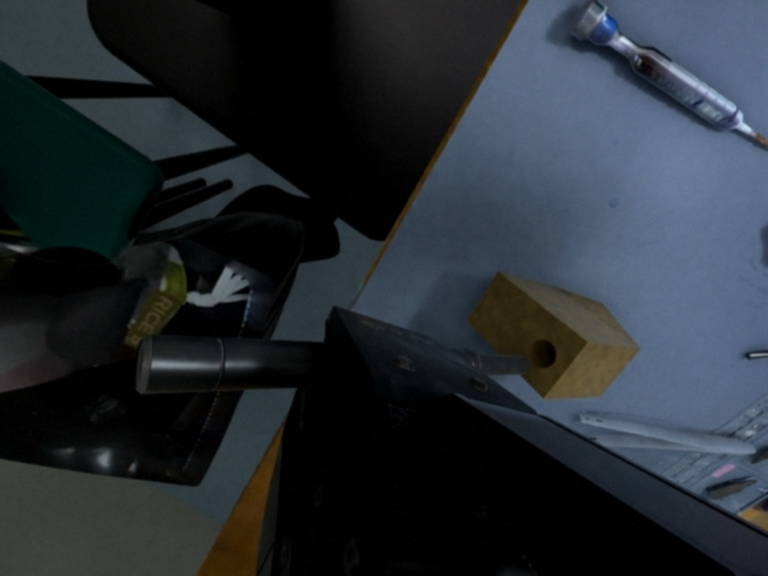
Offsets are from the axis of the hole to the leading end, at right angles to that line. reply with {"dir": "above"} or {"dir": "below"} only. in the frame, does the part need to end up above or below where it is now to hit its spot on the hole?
{"dir": "above"}
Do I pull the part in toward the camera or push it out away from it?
Push it out away from the camera, 0.7 mm.
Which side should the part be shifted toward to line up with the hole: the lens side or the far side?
the far side
